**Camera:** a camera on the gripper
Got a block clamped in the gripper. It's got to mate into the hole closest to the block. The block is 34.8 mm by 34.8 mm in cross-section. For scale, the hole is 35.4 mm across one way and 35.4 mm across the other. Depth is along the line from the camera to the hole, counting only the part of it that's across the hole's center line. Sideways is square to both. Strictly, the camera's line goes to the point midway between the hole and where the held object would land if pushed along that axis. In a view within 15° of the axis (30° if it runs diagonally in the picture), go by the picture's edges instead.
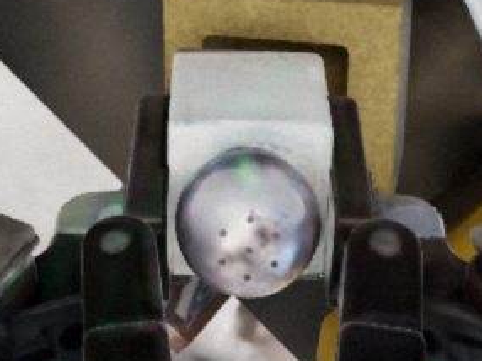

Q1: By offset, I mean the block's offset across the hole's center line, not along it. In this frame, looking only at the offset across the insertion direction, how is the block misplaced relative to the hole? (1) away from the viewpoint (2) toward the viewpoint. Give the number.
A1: 1
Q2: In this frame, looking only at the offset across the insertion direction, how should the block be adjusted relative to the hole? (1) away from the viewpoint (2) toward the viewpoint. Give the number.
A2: 2
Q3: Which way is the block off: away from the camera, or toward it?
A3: away
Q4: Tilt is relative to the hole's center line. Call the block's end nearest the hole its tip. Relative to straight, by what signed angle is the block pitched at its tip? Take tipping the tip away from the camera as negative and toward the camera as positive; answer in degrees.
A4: -13°
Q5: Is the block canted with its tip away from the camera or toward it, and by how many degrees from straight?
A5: Tip away from the camera, 13°
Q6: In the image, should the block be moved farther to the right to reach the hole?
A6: Yes
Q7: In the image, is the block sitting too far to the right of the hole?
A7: No
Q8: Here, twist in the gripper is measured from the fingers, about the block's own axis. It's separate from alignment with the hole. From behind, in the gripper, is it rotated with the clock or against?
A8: with
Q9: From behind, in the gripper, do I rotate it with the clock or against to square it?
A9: against
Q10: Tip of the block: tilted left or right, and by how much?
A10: Left by 8°
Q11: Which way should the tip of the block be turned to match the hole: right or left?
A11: Right
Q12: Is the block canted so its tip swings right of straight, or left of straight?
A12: Left
